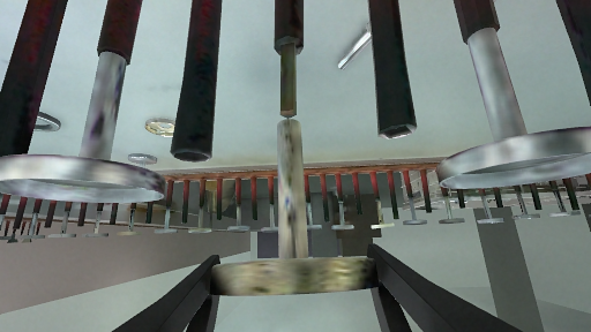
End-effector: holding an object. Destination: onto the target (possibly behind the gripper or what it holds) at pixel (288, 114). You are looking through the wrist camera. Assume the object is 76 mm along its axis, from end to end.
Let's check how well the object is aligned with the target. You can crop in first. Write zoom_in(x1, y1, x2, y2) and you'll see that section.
zoom_in(210, 70, 330, 190)
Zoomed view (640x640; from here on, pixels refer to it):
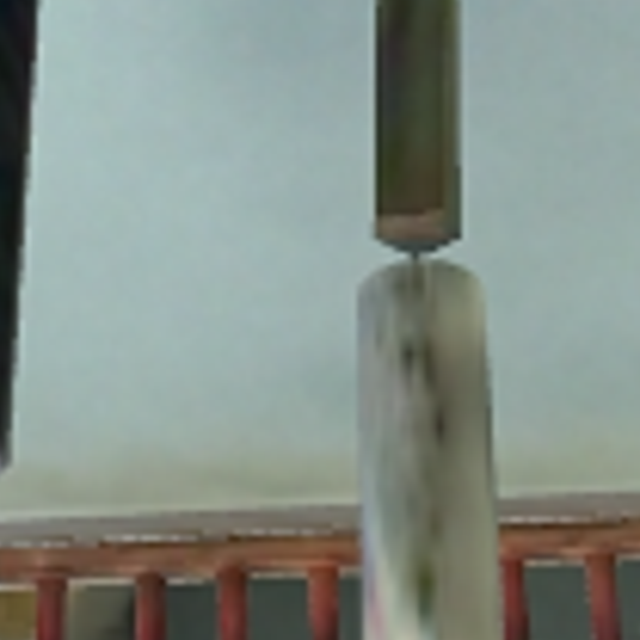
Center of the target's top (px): [417, 238]
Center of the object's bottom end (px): [421, 295]
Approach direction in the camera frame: [-0.04, -0.96, 0.27]
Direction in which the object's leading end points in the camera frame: [-0.04, -0.92, 0.40]
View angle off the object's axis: 58°
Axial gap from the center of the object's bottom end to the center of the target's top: 2.3 mm
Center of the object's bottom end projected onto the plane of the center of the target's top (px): [420, 273]
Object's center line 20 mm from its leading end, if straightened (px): [427, 492]
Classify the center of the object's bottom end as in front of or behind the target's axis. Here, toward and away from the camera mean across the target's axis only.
Behind
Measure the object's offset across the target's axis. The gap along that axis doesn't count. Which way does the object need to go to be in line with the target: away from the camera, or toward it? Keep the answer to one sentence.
It needs to go toward the camera.
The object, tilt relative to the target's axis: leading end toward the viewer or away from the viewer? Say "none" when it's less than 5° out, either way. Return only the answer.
Away
